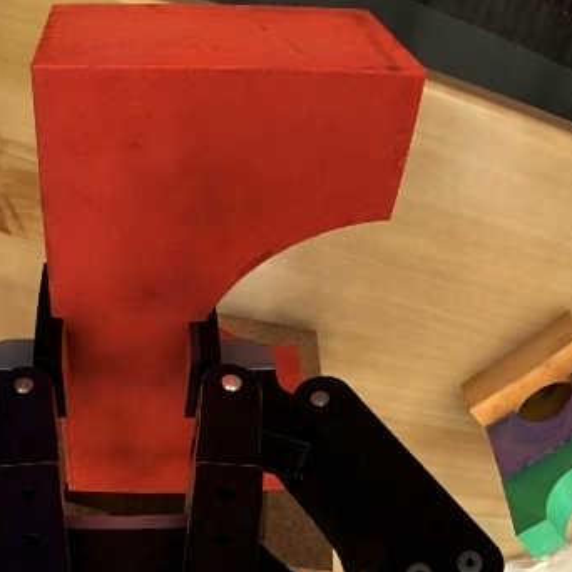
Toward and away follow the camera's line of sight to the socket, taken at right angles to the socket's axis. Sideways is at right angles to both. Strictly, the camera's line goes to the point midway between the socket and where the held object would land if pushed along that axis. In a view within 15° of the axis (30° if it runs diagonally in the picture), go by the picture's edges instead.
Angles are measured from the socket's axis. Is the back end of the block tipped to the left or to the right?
left

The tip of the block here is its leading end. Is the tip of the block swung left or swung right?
It's swung right.

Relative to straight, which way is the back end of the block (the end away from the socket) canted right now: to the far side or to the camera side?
Camera side

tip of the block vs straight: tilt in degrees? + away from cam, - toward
+10°

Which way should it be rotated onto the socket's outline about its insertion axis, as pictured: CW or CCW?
CW

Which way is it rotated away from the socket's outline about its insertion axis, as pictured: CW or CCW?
CCW

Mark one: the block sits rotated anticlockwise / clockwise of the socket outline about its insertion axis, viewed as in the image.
anticlockwise
